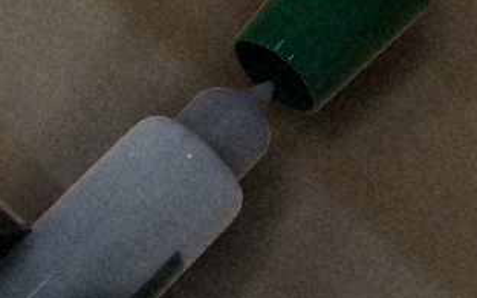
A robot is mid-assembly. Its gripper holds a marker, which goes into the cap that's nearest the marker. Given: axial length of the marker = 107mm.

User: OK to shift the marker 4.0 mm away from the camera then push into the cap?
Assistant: Not yet. Swing the marker's rear end 4° away from the camera, pivoting on its leading end. Then make that move, and slide it straight in.
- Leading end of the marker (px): [271, 84]
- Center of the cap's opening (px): [273, 76]
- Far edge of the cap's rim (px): [261, 88]
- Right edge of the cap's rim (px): [311, 109]
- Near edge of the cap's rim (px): [286, 62]
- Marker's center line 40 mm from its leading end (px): [62, 293]
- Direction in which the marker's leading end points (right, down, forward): [0.71, -0.67, 0.21]
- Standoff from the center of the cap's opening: 2.6 mm
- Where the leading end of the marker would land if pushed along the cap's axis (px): [283, 70]
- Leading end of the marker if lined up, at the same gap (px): [261, 88]
